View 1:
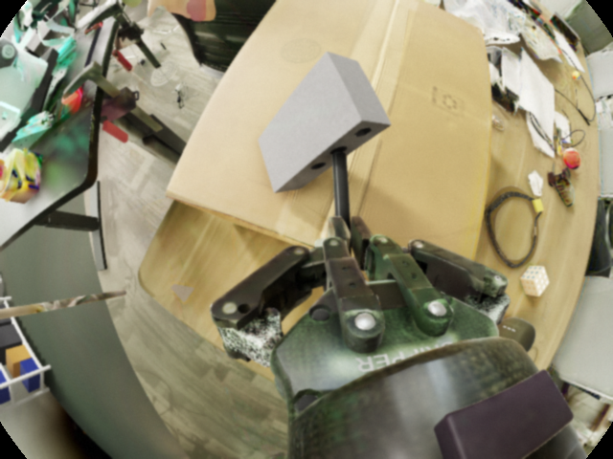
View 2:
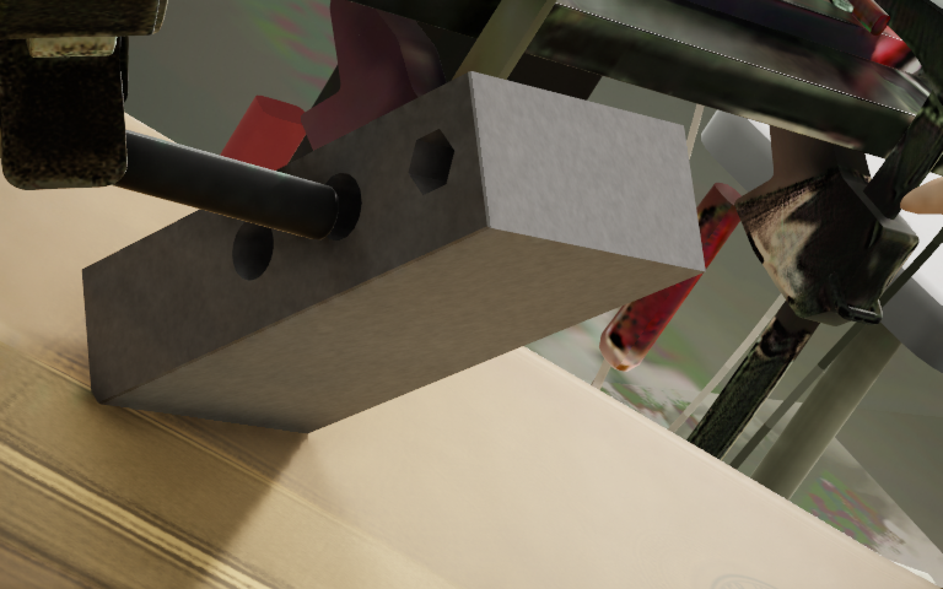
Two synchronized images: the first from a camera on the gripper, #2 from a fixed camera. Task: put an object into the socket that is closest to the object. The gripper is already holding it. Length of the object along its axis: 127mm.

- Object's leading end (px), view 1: (339, 153)
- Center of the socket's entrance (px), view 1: (338, 150)
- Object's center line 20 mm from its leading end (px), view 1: (340, 179)
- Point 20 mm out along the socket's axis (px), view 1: (348, 175)
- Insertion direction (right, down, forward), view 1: [-0.31, -0.95, 0.08]
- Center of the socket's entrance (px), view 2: (339, 206)
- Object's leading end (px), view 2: (329, 215)
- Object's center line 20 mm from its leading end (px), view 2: (235, 189)
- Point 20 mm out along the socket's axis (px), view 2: (258, 190)
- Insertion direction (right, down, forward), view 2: [0.72, 0.13, 0.68]
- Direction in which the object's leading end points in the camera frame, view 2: [0.86, 0.23, 0.46]
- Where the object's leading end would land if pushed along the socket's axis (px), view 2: (334, 216)
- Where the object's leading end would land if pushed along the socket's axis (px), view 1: (338, 151)

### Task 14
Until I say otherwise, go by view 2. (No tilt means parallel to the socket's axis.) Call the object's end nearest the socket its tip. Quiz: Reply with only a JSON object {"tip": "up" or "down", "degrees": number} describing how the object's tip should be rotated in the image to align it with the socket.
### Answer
{"tip": "up", "degrees": 4}

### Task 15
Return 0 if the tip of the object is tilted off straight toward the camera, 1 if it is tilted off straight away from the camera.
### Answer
0

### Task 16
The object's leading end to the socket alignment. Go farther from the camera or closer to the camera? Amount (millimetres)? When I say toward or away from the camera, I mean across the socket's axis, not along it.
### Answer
0.9 mm closer

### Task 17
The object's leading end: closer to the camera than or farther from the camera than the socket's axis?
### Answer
Farther

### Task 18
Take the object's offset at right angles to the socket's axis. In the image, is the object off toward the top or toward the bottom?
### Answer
Bottom

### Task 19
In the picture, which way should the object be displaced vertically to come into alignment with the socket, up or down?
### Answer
Up
